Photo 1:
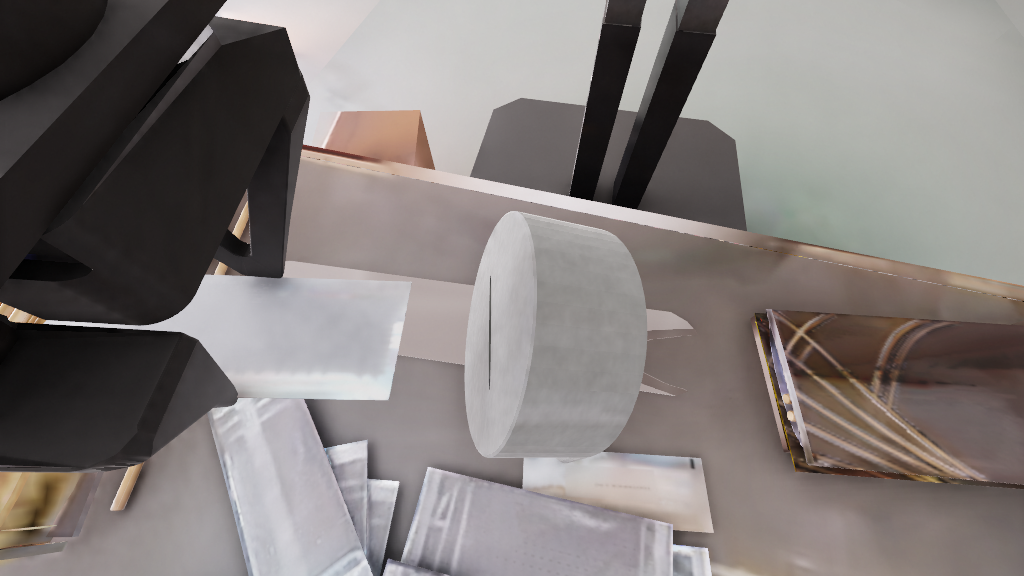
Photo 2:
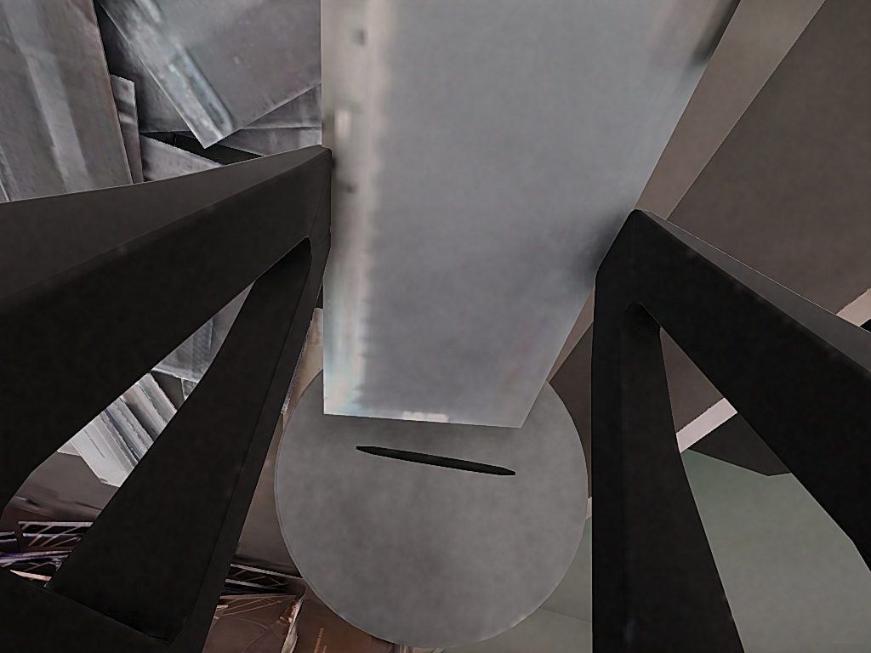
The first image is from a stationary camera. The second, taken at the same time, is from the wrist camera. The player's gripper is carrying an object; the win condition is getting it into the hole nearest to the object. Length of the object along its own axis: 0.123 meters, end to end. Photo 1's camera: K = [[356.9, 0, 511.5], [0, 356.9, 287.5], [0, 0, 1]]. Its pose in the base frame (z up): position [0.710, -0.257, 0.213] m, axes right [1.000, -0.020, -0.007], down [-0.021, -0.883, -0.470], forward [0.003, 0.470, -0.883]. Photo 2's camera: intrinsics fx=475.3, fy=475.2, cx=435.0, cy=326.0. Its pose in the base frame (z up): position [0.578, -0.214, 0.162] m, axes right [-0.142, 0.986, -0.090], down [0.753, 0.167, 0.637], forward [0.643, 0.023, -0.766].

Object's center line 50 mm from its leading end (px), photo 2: [467, 252]
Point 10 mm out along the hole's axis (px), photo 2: [439, 451]
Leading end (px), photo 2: [425, 420]
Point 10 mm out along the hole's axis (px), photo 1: [465, 325]
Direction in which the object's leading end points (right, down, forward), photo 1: [1.00, 0.03, 0.05]
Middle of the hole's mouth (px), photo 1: [490, 328]
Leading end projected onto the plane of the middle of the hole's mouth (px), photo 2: [415, 456]
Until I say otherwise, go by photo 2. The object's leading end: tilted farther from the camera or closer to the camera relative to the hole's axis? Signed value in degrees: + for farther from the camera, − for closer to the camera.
-15
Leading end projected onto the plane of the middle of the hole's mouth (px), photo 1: [489, 343]
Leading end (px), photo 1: [401, 334]
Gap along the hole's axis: 0.0336 m
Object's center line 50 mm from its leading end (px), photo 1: [260, 331]
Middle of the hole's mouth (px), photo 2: [436, 460]
